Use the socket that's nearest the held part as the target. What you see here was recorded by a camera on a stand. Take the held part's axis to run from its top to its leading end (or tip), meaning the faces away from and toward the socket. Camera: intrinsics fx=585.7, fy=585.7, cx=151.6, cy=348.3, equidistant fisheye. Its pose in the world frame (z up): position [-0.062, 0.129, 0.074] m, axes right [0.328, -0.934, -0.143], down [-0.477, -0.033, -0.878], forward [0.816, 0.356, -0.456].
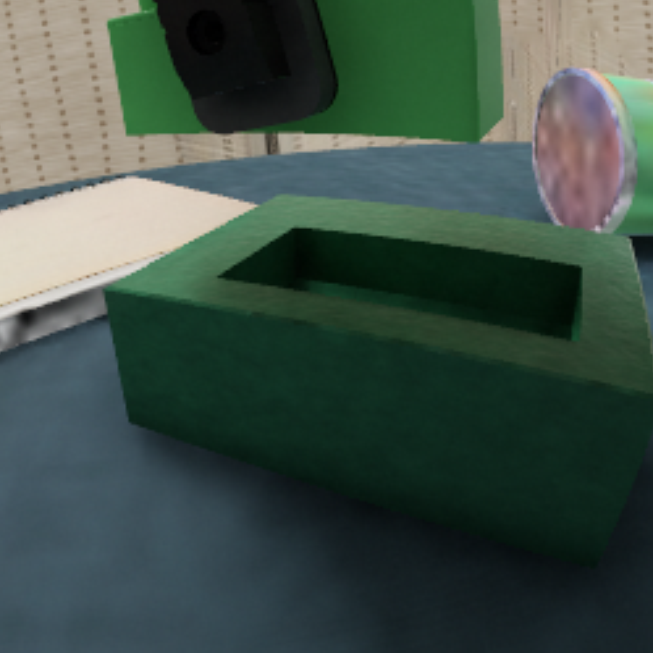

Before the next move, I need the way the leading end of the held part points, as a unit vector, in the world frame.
[0.02, 0.00, -1.00]
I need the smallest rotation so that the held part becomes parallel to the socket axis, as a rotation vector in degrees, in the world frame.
[0, 1, 0]
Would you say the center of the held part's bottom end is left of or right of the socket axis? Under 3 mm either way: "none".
left
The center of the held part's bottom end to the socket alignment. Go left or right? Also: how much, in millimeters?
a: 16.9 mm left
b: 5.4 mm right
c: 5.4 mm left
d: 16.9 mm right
d
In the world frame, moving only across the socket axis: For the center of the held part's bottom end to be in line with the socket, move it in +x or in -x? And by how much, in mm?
-x, 0.3 mm
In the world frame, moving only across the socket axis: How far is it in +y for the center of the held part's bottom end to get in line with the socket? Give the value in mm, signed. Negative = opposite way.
-16.9
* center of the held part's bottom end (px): (315, 118)
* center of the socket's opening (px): (410, 269)
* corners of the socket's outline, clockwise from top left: (215, 277), (294, 226), (582, 266), (580, 342)
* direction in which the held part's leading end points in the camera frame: [0.15, 0.87, 0.47]
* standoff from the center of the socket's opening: 28.7 mm
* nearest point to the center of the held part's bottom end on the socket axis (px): (409, 117)
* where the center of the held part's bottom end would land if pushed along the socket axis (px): (323, 267)
